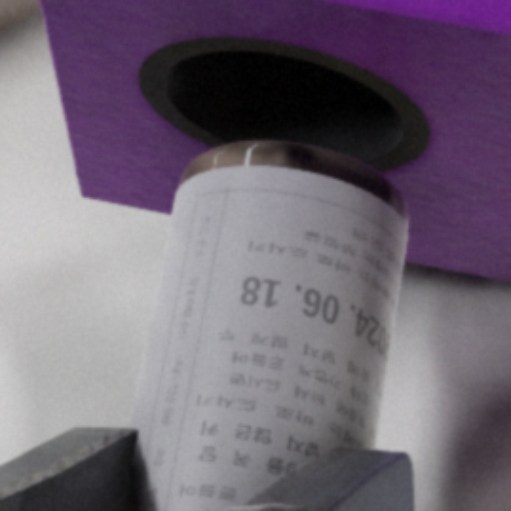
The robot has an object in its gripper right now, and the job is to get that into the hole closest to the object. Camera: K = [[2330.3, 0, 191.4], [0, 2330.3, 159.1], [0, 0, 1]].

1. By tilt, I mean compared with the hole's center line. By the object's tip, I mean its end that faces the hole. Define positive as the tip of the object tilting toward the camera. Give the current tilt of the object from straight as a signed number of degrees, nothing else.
-2

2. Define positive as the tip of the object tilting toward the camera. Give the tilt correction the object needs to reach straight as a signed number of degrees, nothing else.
2

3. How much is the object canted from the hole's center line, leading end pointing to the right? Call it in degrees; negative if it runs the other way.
-3

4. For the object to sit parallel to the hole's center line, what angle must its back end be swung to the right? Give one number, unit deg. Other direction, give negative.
-3

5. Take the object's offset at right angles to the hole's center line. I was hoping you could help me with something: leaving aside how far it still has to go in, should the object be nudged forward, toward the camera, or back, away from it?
forward

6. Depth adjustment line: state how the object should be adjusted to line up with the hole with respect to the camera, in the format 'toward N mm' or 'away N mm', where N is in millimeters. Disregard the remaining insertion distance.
toward 1.2 mm

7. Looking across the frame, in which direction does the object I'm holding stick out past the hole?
To the right.
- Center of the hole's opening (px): (283, 109)
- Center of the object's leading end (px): (296, 186)
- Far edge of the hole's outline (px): (272, 156)
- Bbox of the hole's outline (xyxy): [164, 50, 402, 163]
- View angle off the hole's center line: 66 degrees
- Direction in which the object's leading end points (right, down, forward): [0.18, -0.89, 0.43]
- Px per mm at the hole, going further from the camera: 4.0
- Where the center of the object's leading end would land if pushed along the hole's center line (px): (311, 120)
